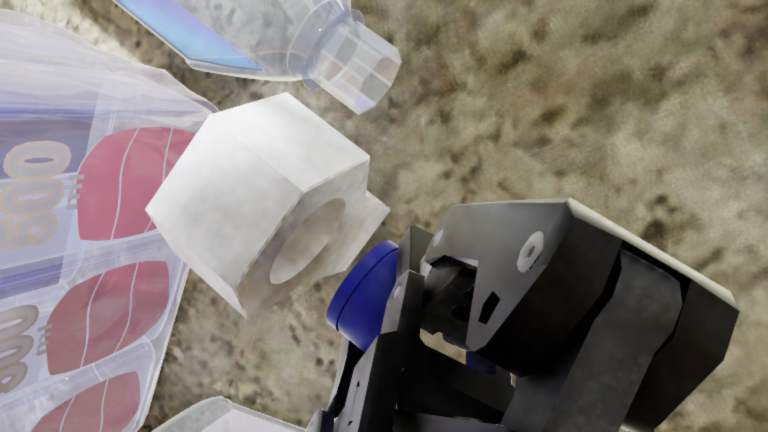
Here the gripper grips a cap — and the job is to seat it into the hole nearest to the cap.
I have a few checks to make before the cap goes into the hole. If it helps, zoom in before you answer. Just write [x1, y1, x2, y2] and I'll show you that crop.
[220, 150, 450, 380]
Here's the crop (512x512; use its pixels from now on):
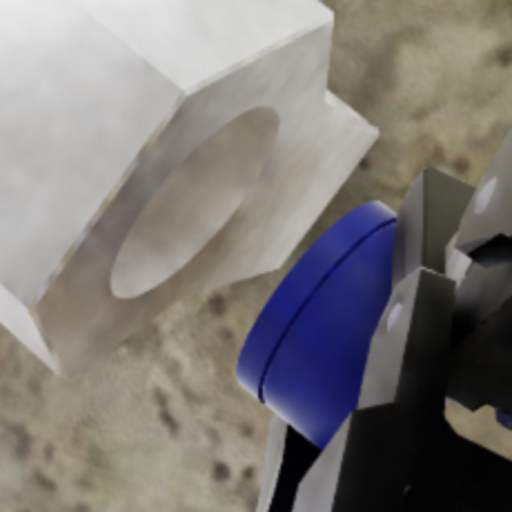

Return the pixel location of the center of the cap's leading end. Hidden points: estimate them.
[313, 294]

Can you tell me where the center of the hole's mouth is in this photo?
[198, 203]

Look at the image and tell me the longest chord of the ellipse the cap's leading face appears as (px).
230 px

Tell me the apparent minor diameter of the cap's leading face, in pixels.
62 px

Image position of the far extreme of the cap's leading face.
[335, 312]

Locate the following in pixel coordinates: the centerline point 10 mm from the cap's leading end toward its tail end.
[369, 338]

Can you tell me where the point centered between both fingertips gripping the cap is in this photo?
[405, 320]

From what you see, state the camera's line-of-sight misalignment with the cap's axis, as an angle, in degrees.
74°

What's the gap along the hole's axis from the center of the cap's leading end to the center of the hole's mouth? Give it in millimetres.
20 mm

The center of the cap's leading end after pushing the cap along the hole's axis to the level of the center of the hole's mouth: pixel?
[209, 206]

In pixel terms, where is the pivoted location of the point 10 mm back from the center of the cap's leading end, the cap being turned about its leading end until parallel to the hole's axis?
[369, 340]

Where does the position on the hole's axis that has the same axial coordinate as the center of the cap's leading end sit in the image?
[305, 293]

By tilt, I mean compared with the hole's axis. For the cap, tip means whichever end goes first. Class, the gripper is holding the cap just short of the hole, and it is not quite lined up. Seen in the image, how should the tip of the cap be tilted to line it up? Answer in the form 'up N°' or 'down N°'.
up 2°

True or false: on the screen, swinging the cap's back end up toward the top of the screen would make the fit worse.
True

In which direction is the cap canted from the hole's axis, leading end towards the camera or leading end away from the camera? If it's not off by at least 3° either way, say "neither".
Away

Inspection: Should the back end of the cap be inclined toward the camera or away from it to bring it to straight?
The back end should be inclined 5° away from the camera.

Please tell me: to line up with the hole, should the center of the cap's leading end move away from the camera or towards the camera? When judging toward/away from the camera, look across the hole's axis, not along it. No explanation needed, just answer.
Towards

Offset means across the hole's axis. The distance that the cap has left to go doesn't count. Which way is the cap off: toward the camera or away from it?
Away from the camera, 5 mm.
